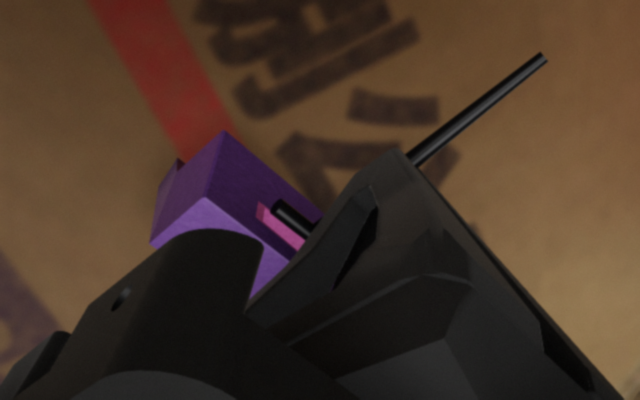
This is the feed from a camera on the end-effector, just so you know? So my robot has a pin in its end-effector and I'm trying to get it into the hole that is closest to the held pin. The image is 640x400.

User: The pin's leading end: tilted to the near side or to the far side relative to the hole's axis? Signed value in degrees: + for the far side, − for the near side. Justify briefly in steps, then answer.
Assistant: Leading end at (308, 241)
50 mm back along its center line: (460, 122)
If it were straight, that would be at (464, 128)
The difference has a component of 0.9 px to the far side
At about 0.75 px/mm, that's 0.9 / 0.75 = 1.2 mm
Its back end leans asin(1.2 / 50) = 1° that way, so its leading end points to the near side
Answer: -1
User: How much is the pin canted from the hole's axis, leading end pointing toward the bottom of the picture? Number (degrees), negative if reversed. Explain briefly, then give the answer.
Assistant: Leading end at (308, 241)
50 mm back along its center line: (460, 122)
If it were straight, that would be at (464, 128)
The difference has a component of 7.3 px toward the top of the picture
At about 4.34 px/mm, that's 7.3 / 4.34 = 1.7 mm
Its back end leans asin(1.7 / 50) = 2° that way, so its leading end points toward the bottom of the picture
Answer: 2
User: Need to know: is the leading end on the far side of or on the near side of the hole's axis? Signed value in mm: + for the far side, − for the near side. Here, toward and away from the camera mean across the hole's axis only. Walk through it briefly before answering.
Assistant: Leading end at (308, 241), hole at (303, 245)
Gap along the axis ≈ 3.2 mm
Pushed straight in, it lands at (300, 248)
Its miss has a component of 3.9 px to the near side
Scale that way ≈ 1.8 px/mm
Offset = 3.9 / 1.8 = 2.2 mm
Answer: -2.2
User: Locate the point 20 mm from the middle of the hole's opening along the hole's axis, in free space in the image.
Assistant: (359, 205)
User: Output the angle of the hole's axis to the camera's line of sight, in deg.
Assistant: 61
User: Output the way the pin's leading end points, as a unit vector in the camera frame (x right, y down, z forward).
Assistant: [-0.71, 0.58, 0.39]
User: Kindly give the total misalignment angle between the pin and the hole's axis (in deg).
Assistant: 2
